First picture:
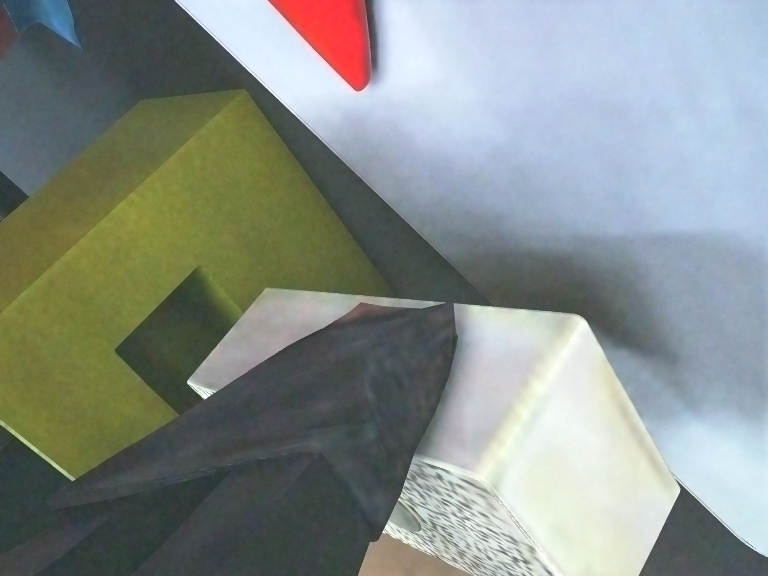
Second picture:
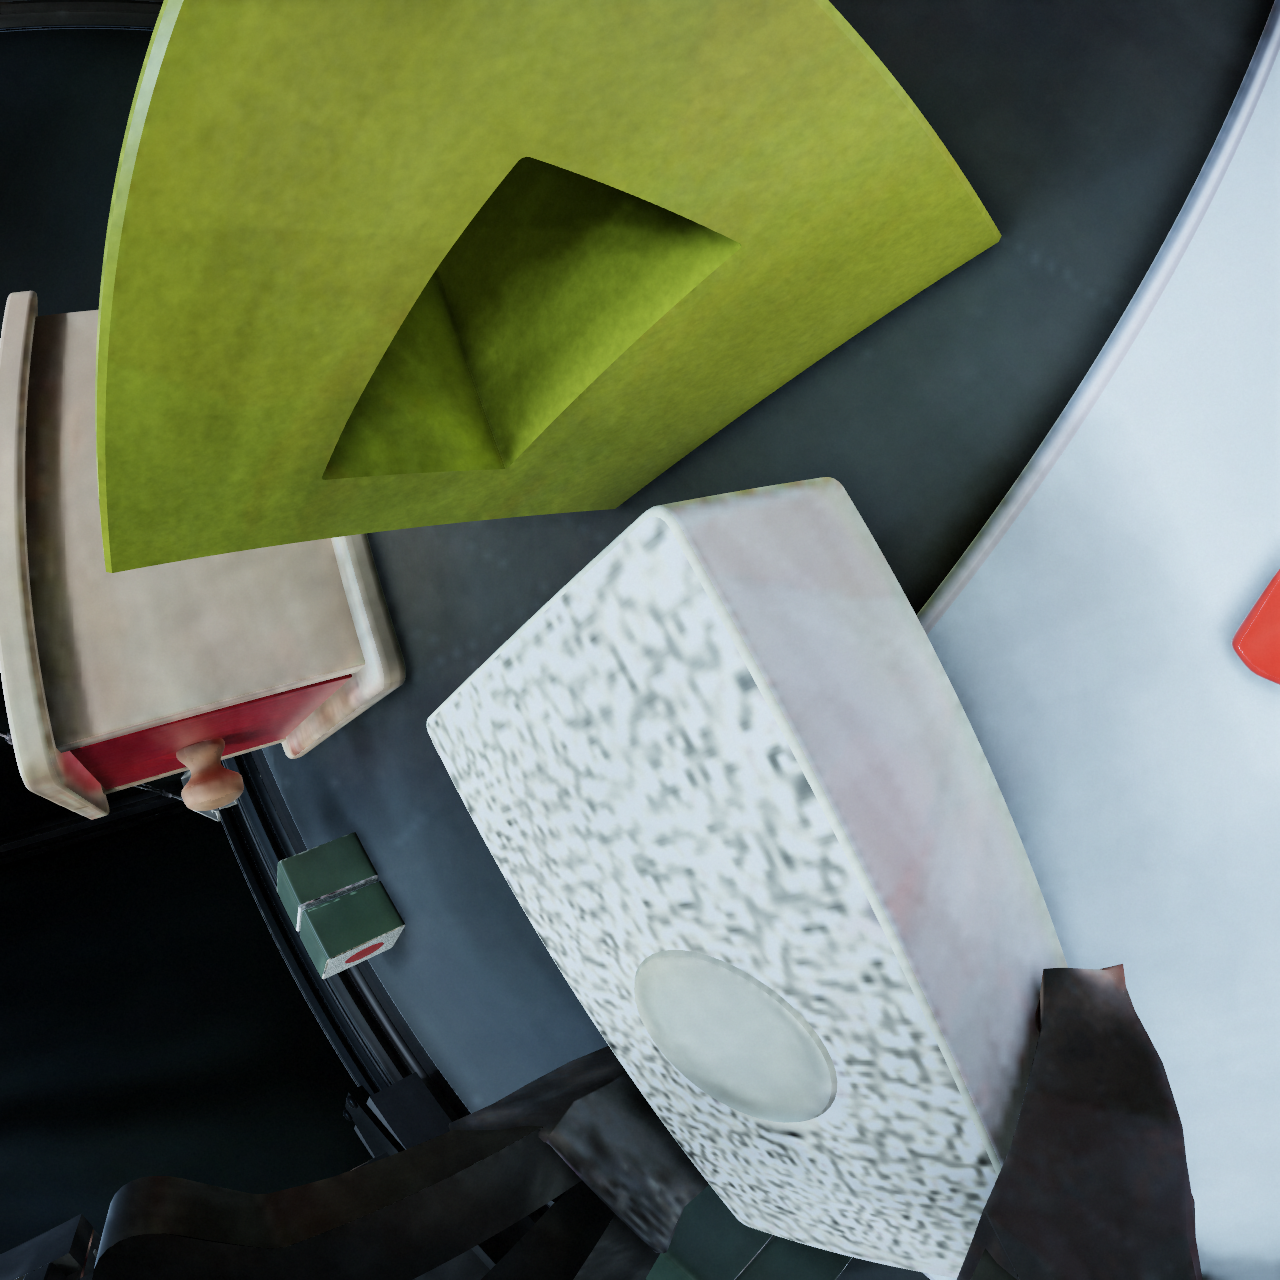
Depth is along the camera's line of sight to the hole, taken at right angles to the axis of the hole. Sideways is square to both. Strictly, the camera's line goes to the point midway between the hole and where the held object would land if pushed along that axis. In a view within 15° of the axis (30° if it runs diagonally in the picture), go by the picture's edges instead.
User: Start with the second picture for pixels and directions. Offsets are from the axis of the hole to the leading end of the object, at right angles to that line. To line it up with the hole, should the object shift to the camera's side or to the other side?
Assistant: the camera's side
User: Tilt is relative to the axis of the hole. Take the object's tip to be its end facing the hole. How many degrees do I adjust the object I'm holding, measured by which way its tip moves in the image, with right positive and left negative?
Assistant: 7°
